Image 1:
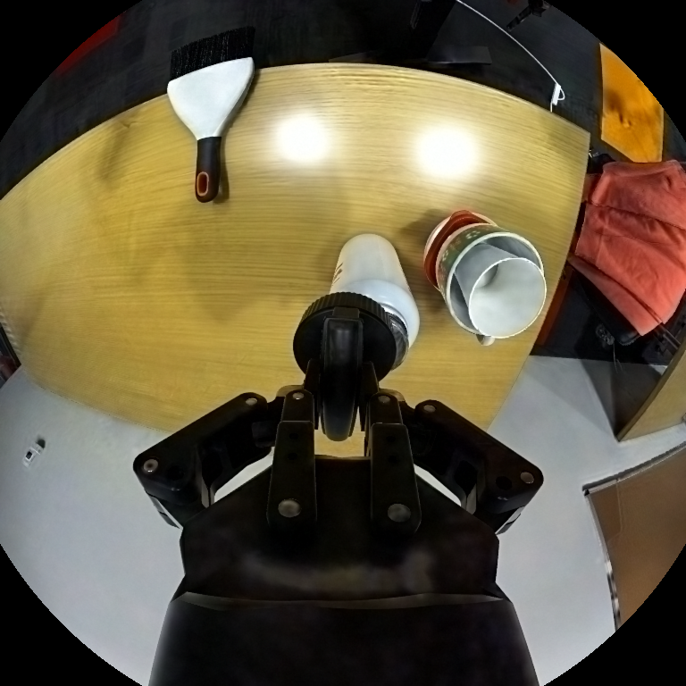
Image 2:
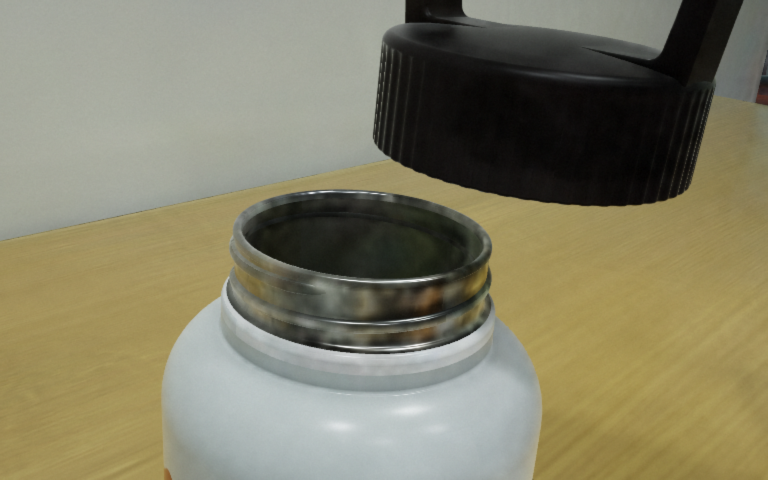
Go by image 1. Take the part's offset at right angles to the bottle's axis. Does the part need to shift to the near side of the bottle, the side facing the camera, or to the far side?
far

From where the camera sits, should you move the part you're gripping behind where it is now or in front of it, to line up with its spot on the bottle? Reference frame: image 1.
Behind

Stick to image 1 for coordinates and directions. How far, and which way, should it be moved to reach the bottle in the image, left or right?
21 mm right

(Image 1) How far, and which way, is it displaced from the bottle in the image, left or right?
21 mm left

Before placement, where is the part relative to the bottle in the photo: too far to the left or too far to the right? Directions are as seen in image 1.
It's too far to the left.
